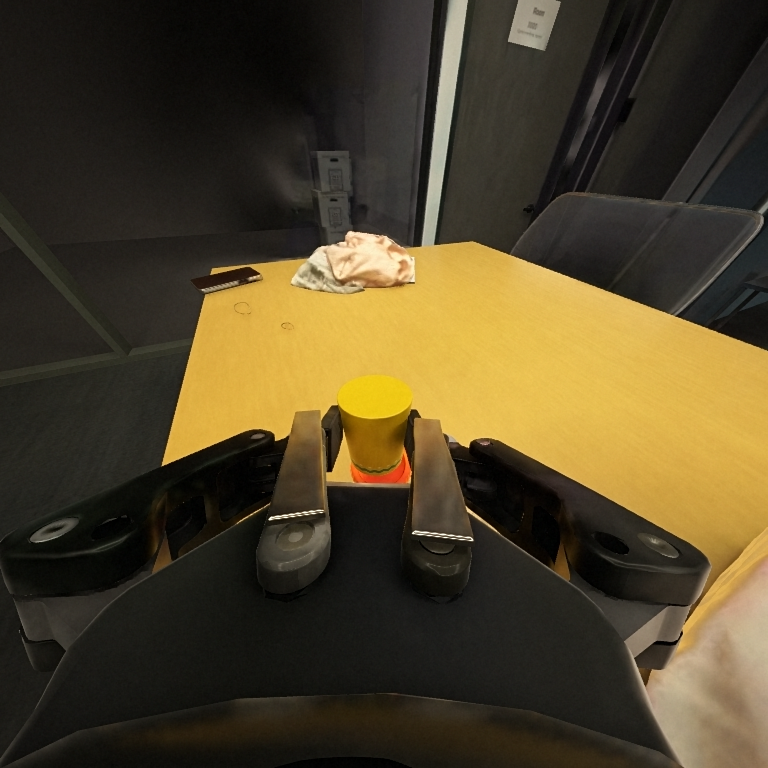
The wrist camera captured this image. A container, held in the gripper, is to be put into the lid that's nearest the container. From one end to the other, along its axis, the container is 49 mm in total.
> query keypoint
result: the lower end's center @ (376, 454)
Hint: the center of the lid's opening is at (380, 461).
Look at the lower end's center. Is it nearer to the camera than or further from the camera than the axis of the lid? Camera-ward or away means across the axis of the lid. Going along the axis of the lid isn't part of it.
Nearer
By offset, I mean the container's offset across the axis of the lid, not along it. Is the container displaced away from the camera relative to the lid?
No
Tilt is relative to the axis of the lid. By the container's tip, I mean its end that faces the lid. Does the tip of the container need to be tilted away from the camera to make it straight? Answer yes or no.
yes
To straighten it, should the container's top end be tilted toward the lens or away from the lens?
Toward the lens, 11 degrees.
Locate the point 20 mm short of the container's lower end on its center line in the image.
(375, 432)
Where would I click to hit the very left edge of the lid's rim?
(356, 462)
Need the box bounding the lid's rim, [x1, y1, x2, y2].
[356, 441, 405, 486]
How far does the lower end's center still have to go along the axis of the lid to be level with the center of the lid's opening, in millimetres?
34.3 mm
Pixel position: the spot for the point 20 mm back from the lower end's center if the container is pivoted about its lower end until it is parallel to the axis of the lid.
(376, 436)
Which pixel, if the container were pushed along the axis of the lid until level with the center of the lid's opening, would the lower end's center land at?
(376, 477)
